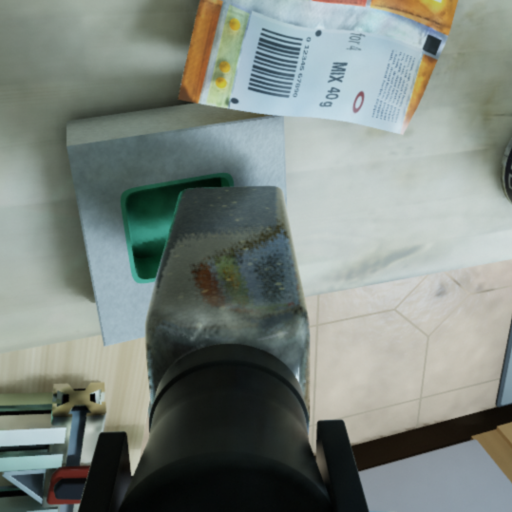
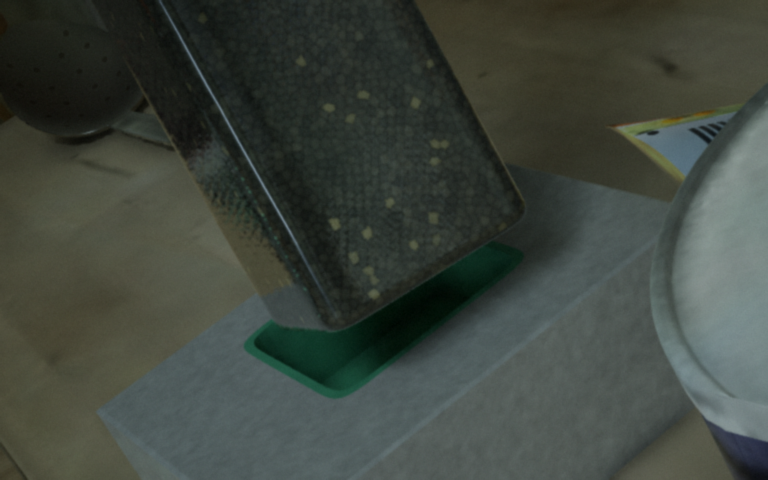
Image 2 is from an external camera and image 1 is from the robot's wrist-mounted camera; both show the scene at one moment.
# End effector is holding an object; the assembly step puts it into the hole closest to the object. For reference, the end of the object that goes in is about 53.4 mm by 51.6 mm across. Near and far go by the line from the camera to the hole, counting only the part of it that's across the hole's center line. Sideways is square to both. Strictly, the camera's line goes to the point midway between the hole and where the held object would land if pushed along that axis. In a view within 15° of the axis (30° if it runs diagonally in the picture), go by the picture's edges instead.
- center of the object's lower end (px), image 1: [232, 231]
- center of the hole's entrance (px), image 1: [182, 229]
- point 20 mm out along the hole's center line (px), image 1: [189, 248]
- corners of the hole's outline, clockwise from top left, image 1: [123, 193], [229, 175], [235, 261], [137, 281]
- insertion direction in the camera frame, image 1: [-0.28, -0.34, 0.90]
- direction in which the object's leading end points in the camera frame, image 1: [-0.01, -0.29, 0.96]
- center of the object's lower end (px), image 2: [401, 277]
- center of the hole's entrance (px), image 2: [378, 301]
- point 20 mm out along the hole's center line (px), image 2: [339, 233]
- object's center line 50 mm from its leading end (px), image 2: [289, 77]
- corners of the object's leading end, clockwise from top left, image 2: [277, 334], [454, 226], [537, 214], [338, 337]
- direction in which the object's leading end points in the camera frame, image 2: [0.48, 0.87, 0.11]
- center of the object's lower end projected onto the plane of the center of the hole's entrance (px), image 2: [426, 322]
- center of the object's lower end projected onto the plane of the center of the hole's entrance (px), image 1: [226, 220]
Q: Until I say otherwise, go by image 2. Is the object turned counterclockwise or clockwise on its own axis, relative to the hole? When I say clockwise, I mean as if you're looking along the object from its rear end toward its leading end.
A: clockwise
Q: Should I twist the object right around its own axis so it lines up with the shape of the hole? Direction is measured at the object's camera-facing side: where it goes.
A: yes
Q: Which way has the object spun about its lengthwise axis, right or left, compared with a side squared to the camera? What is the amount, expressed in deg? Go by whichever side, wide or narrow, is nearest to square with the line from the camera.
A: right, 16°
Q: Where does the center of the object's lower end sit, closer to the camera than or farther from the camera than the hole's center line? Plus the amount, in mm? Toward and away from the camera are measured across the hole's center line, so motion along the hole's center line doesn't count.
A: closer, 22.6 mm
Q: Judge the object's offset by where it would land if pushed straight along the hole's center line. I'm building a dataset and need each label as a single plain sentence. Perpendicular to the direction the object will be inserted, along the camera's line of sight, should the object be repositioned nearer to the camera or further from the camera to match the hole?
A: It should be repositioned further from the camera.
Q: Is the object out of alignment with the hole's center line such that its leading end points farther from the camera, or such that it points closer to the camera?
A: closer
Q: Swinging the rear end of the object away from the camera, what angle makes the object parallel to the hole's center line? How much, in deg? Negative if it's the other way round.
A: -16
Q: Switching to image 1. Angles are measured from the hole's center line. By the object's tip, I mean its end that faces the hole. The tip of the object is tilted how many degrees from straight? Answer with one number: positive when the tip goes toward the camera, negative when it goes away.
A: -10°
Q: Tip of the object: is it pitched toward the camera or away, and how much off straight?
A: Away, 10°
